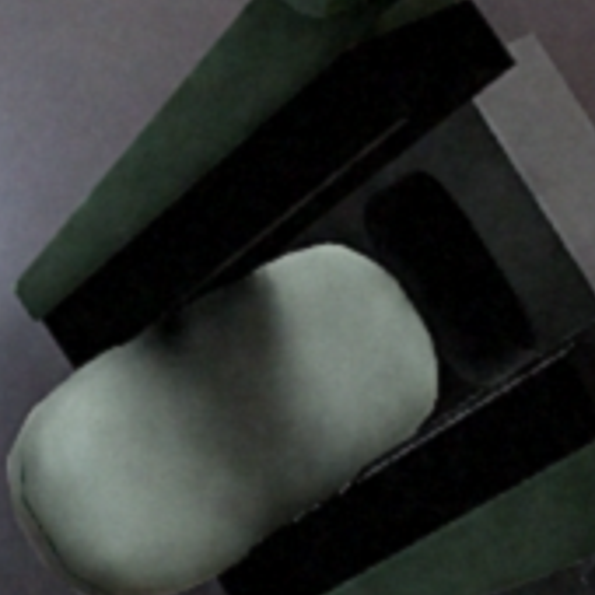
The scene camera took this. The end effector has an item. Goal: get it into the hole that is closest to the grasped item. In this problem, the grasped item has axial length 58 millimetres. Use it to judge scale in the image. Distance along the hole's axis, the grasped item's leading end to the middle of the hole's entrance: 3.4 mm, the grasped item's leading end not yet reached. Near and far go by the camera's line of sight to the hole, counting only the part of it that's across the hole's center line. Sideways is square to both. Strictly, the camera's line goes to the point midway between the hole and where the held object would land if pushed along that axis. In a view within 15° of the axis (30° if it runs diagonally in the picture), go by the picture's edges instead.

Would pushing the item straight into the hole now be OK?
Not yet. Tilt the item's tail end 6.1° toward the camera, pivoting on its leading end. Move the item 5 mm toward the camera. Then push it straight in.

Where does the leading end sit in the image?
(403, 311)

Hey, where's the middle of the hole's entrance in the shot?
(447, 278)

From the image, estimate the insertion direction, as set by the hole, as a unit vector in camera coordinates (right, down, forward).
[0.61, -0.33, 0.72]

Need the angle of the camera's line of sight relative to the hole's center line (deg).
35.0

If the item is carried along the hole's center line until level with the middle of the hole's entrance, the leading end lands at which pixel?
(418, 302)

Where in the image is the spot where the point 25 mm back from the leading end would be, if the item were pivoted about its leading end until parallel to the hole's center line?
(281, 388)
